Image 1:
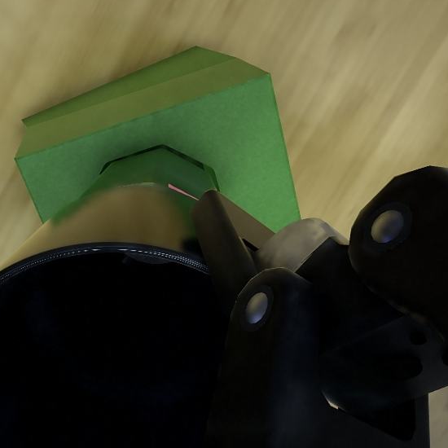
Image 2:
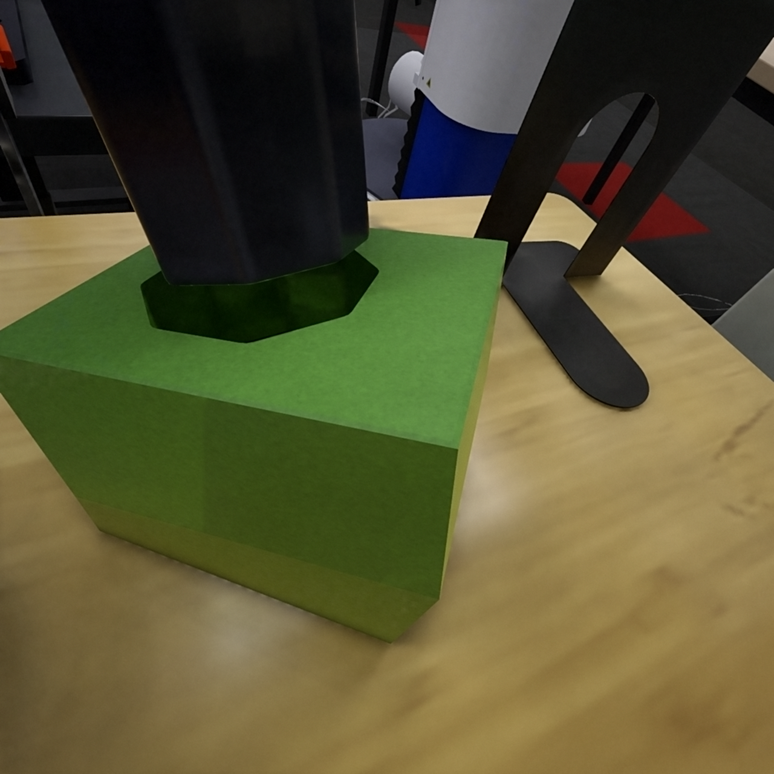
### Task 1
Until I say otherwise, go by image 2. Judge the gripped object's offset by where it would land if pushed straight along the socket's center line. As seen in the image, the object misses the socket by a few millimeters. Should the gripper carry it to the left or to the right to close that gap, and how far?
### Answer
To the left, 2 mm
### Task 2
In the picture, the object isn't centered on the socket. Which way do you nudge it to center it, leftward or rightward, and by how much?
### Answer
Leftward, 2 mm
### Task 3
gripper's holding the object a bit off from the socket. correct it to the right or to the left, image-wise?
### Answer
to the left
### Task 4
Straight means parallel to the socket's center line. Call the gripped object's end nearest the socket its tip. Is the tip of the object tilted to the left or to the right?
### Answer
The tip is tilted to the right.
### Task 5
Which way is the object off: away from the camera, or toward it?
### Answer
away
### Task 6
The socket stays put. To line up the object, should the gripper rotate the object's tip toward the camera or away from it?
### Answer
Rotate the tip 10° away from the camera.
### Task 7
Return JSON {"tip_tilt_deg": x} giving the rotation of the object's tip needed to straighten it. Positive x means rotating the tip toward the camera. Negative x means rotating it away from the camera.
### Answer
{"tip_tilt_deg": -10}
